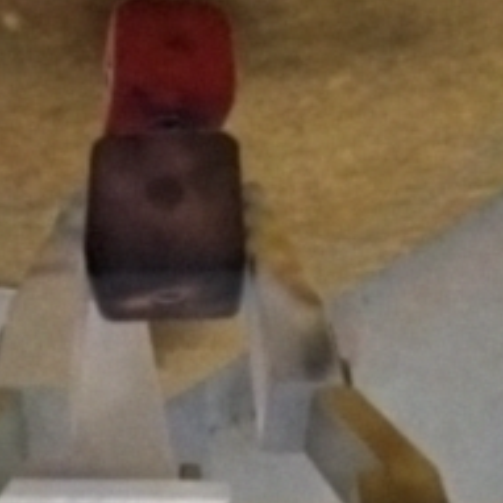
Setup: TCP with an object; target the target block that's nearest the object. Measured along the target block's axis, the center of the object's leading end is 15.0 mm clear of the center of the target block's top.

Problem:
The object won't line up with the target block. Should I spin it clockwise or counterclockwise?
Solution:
Spin it 12.4° clockwise.
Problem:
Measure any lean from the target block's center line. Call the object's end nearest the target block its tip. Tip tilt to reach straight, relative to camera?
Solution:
2.7° toward the camera.
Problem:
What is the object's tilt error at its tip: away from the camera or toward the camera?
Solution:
The tip is off by 2.7° away from the camera.
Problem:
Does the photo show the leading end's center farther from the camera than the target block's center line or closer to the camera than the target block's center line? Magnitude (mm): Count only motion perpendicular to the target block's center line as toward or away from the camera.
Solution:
Closer, 5 mm
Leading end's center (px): (167, 164)
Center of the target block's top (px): (167, 125)
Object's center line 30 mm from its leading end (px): (167, 274)
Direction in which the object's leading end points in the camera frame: [-0.02, -0.81, 0.58]
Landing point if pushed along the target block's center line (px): (166, 115)
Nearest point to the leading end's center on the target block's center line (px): (168, 174)
